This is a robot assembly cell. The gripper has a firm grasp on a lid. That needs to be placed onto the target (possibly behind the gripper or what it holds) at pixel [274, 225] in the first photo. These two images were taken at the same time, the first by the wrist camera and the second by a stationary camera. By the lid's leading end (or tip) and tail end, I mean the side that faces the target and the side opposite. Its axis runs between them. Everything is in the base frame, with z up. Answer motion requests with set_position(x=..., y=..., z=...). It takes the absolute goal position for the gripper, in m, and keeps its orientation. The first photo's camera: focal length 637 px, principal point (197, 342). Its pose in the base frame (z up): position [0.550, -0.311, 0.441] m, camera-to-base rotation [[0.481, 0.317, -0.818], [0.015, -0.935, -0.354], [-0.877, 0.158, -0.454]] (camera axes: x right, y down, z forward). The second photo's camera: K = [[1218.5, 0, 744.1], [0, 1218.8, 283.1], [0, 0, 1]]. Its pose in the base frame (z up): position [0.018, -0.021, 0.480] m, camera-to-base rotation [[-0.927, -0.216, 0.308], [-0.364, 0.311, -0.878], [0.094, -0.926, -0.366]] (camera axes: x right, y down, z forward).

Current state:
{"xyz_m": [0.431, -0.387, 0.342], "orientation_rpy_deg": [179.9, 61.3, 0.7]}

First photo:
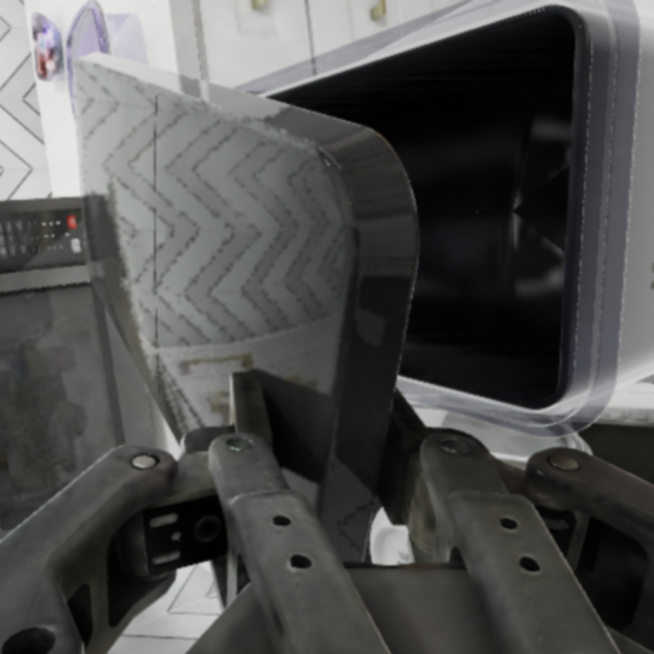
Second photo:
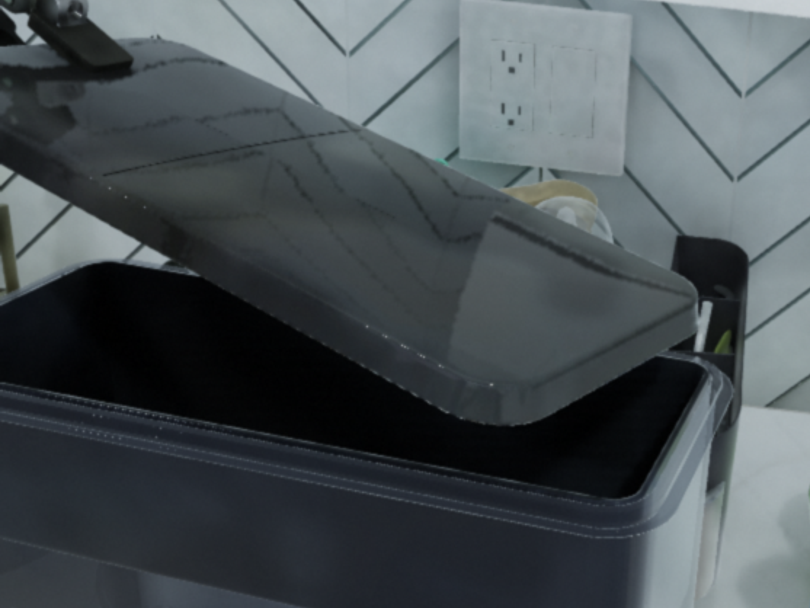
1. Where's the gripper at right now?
[0.431, -0.387, 0.342]
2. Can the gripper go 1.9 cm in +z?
set_position(x=0.431, y=-0.387, z=0.361)
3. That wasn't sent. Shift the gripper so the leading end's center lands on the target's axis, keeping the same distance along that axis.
set_position(x=0.417, y=-0.385, z=0.342)
